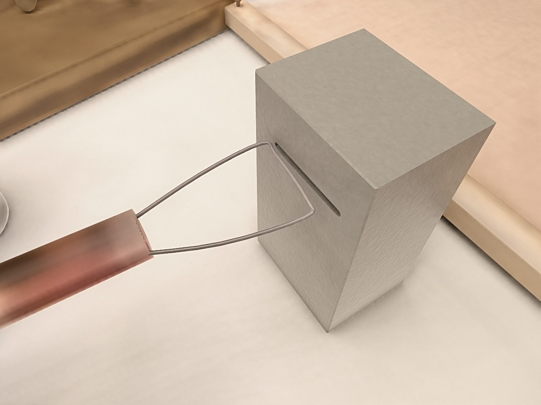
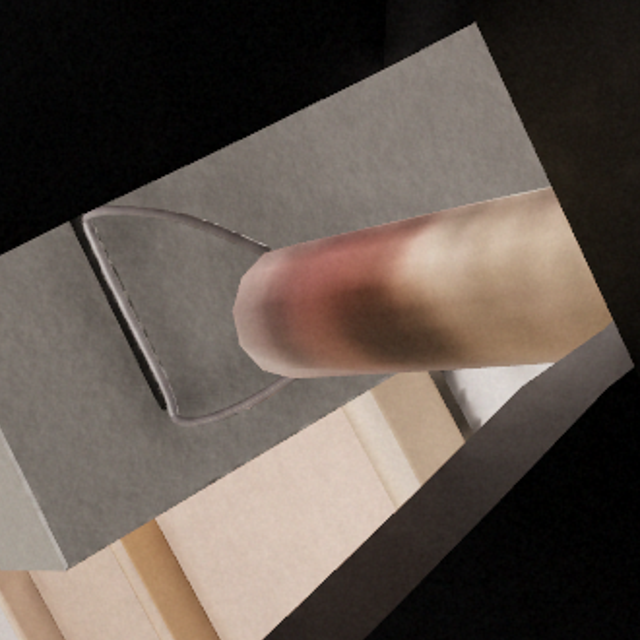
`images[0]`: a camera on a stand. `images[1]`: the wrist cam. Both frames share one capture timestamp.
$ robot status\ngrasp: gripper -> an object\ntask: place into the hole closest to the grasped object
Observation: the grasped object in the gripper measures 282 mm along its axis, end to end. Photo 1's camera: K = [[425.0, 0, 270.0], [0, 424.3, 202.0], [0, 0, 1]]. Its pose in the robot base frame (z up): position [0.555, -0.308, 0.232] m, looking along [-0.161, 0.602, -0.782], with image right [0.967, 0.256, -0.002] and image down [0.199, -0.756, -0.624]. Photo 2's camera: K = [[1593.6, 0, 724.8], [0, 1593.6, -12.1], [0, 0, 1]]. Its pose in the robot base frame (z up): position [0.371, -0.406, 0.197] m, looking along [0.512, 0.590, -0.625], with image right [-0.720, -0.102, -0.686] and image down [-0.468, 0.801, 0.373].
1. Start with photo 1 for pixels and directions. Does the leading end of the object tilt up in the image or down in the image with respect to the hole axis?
Down
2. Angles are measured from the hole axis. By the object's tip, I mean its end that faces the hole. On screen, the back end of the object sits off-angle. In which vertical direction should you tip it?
Down
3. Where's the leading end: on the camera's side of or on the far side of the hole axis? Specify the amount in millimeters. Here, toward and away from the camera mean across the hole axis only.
Far side, 1.3 mm
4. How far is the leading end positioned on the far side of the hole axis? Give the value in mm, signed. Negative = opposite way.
1.3
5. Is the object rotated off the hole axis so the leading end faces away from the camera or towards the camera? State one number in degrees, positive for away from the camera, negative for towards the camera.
-8
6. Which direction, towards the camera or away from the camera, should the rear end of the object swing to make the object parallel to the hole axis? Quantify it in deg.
Towards, 8 degrees
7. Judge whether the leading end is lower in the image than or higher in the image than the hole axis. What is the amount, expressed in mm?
Higher, 3.5 mm
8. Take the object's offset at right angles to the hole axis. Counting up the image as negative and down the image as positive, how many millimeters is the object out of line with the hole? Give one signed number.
-3.5 mm
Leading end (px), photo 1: [292, 172]
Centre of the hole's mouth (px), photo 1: [305, 177]
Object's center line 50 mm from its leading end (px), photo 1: [151, 235]
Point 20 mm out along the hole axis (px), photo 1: [255, 203]
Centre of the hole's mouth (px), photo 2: [118, 299]
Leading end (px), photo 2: [128, 321]
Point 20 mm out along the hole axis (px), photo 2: [154, 281]
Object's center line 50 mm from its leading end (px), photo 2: [280, 296]
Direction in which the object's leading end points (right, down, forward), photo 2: [-0.66, 0.21, 0.72]
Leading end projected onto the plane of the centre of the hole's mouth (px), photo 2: [124, 323]
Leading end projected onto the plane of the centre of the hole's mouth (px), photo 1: [299, 169]
